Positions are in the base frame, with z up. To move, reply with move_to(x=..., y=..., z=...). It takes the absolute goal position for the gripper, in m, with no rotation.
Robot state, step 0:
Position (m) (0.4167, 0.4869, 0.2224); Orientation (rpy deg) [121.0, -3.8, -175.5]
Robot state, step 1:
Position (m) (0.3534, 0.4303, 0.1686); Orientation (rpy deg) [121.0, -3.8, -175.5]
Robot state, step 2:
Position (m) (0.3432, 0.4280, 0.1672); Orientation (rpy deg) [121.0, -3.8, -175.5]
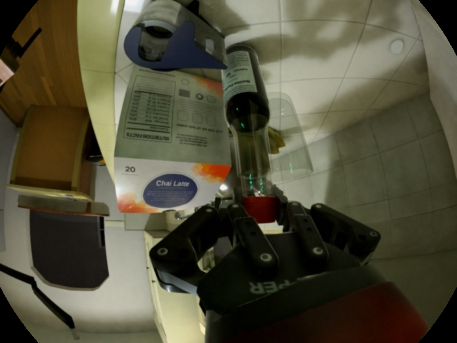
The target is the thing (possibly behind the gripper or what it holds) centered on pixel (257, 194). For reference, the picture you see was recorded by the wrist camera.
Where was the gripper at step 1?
(0.3534, 0.4303, 0.1686)
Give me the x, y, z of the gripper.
(0.3432, 0.4280, 0.1672)
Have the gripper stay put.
move_to(x=0.3432, y=0.4280, z=0.1672)
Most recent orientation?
[121.0, -3.8, -175.5]
